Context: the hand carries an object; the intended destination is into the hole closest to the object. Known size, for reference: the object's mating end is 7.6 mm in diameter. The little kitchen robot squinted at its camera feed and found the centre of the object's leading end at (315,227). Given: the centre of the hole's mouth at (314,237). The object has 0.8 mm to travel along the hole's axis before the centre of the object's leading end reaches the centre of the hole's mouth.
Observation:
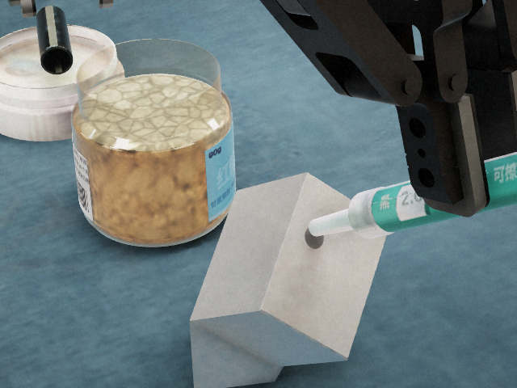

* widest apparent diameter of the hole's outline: 24 px
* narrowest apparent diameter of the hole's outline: 19 px
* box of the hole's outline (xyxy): [304, 225, 323, 249]
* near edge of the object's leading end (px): (308,229)
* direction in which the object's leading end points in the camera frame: [-0.54, 0.16, 0.83]
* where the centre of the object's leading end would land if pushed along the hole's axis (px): (314,228)
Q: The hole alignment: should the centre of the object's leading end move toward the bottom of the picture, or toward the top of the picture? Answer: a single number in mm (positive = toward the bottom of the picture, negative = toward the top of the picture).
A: 3
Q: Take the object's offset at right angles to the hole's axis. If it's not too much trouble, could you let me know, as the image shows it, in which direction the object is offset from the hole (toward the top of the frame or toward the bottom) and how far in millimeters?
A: Toward the top of the frame, 3 mm
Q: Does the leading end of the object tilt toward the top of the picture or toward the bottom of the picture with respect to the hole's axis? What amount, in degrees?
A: down, 1.2 deg
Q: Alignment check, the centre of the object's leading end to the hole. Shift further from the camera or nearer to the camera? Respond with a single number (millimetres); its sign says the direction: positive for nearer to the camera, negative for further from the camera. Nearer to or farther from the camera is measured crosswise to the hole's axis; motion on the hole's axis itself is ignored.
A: 1
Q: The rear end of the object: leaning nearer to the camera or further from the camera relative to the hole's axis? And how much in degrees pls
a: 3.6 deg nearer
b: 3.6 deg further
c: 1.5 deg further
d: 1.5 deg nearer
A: d
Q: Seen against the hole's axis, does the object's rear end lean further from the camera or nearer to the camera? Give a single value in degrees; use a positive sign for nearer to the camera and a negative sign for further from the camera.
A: 1.5
